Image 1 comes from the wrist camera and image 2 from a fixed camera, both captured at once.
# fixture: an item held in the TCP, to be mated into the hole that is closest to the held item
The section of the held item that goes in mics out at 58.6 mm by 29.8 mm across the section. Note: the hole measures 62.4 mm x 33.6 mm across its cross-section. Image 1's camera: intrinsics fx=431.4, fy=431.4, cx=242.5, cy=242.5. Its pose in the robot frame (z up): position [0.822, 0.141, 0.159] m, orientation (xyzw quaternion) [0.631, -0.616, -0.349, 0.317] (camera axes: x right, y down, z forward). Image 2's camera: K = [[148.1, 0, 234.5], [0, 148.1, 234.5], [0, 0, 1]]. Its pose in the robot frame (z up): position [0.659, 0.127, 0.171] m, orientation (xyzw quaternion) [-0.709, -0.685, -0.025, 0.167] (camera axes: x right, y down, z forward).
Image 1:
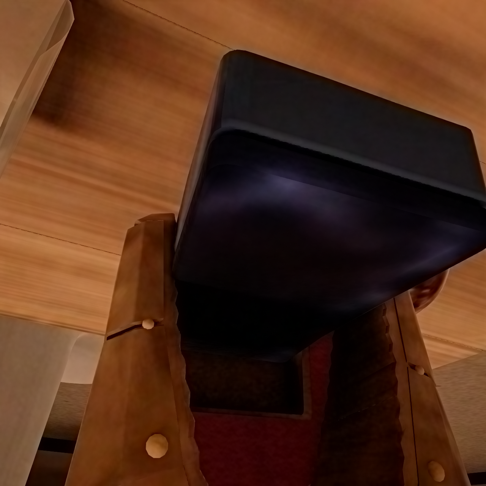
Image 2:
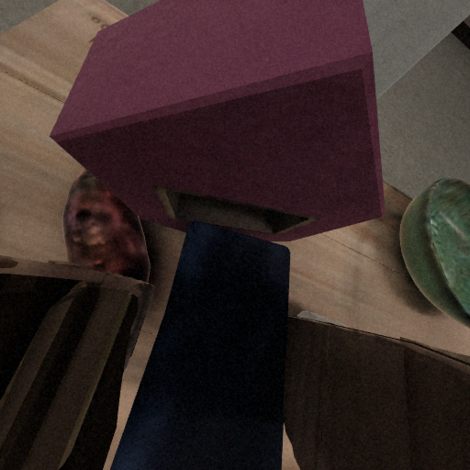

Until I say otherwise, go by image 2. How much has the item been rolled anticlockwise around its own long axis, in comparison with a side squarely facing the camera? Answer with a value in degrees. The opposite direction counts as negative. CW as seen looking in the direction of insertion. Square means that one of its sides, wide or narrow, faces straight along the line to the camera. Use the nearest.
-13

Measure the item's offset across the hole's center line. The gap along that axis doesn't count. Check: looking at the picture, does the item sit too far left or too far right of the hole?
Too far right

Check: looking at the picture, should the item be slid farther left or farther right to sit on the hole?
Farther left

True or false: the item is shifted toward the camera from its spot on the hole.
False

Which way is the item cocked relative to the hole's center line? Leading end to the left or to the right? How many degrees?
right, 6 degrees

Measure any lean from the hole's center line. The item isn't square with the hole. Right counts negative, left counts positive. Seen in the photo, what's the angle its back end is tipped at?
6°

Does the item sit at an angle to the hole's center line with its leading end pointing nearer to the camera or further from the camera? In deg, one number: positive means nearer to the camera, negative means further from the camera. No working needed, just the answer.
-7

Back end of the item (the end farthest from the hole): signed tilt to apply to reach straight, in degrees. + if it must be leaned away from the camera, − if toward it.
7°

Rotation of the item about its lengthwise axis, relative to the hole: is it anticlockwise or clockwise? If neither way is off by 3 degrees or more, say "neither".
neither
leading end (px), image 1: (223, 322)
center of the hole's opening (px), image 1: (232, 369)
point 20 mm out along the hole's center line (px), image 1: (239, 353)
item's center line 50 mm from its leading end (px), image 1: (257, 281)
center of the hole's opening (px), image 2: (235, 218)
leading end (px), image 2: (236, 240)
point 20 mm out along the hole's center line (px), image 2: (232, 257)
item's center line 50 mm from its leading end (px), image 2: (218, 331)
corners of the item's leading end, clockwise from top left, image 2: (192, 217), (290, 246), (266, 254), (191, 234)
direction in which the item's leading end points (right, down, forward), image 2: [0.19, -0.92, 0.35]
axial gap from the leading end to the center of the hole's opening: 7.4 mm
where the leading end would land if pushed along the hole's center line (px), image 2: (237, 228)
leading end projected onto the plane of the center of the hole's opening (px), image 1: (221, 328)
